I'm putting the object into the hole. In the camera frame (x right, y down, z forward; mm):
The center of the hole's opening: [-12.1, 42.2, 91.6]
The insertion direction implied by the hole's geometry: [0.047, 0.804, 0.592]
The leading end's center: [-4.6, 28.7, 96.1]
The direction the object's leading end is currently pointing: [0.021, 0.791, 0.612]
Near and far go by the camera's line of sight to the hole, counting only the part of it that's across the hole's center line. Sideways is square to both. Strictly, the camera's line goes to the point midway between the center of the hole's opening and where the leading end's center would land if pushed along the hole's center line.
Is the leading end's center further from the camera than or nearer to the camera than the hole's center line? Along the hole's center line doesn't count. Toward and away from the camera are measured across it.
Further
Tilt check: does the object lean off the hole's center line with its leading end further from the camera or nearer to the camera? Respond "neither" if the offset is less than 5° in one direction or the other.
neither
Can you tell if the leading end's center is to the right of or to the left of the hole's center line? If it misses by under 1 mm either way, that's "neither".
Right
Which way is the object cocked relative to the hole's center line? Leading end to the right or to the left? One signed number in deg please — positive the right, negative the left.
-1
